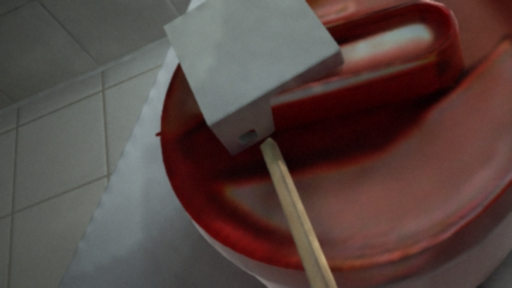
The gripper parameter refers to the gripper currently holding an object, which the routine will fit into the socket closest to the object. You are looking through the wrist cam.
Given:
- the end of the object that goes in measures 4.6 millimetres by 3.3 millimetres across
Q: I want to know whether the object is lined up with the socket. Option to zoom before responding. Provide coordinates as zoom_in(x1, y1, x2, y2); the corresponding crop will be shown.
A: zoom_in(220, 80, 360, 220)
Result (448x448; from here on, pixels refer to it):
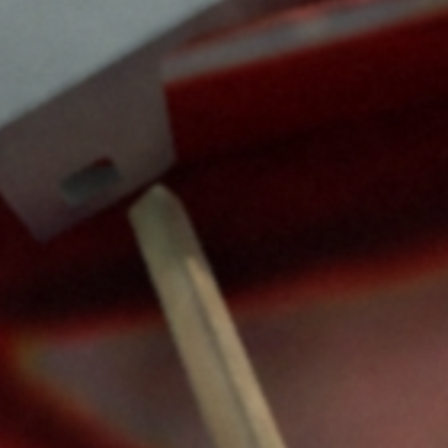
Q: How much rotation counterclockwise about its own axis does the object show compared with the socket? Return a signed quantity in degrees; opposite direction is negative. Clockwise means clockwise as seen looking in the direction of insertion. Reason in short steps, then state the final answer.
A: Across its leading end, its midline runs from (137, 222) to (169, 191)
Matched to the socket, that would run from (133, 217) to (173, 196)
So it's rolled about 18° counterclockwise
So: +18
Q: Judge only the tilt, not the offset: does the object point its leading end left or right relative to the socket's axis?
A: Right
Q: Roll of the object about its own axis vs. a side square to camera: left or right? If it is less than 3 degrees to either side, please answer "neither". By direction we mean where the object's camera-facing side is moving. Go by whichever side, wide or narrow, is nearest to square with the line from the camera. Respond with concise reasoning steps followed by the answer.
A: Across its leading end, its midline runs from (137, 222) to (169, 191)
Square to the camera, that would run from (131, 215) to (174, 198)
So it's rolled about 26° left
So: Left
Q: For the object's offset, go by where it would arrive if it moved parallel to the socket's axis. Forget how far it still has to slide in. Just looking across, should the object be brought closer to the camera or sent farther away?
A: closer
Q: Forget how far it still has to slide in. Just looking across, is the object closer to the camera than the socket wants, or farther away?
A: farther away
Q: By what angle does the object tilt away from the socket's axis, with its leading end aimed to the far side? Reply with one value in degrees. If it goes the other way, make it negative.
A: +23
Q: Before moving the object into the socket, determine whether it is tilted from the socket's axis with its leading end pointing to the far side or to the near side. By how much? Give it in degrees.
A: 23 degrees to the far side
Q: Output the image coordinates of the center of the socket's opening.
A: (89, 181)
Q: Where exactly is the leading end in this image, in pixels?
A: (153, 207)
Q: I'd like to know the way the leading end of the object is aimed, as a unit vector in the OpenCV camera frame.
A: [-0.18, -0.49, 0.85]
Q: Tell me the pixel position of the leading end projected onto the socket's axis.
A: (101, 205)
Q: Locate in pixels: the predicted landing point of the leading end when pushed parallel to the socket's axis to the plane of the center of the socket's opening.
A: (140, 183)
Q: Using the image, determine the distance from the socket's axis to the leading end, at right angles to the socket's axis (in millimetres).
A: 5.9
